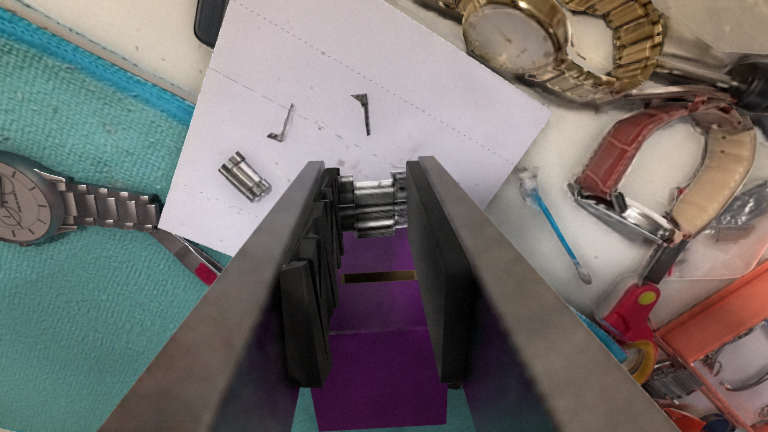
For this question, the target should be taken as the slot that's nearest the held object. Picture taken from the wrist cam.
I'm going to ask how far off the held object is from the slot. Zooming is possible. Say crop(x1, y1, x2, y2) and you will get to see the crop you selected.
crop(280, 160, 450, 330)
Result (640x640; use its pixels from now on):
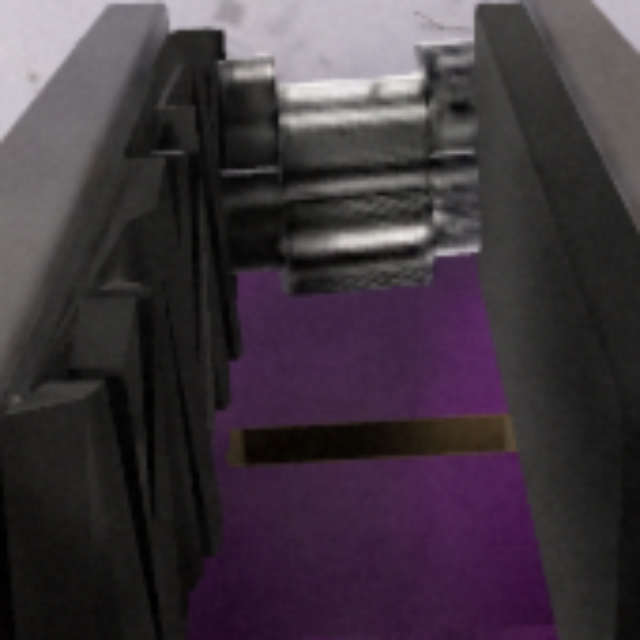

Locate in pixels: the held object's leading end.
(359, 288)

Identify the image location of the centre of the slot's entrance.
(374, 439)

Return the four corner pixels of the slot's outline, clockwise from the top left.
(242, 429), (505, 414), (512, 450), (237, 465)

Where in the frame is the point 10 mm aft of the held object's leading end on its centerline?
(353, 138)

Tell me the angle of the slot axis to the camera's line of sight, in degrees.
55

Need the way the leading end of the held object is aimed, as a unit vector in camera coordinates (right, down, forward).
[0.03, 0.98, 0.22]

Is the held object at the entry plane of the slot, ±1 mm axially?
No

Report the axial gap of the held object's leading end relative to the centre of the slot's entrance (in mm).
12

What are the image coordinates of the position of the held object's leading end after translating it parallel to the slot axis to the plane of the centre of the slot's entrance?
(369, 441)

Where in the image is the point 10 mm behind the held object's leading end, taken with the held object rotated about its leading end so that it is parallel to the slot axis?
(349, 147)

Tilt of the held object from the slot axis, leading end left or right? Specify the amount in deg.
1 degree left

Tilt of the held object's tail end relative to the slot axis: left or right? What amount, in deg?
1 degree right

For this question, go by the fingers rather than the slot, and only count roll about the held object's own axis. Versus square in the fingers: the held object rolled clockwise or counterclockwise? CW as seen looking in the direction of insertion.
Counterclockwise

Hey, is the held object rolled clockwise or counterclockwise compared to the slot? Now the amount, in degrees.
16 degrees counterclockwise

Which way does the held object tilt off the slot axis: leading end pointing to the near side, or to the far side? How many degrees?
12 degrees to the near side

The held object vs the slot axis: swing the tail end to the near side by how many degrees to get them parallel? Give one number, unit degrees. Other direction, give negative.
12
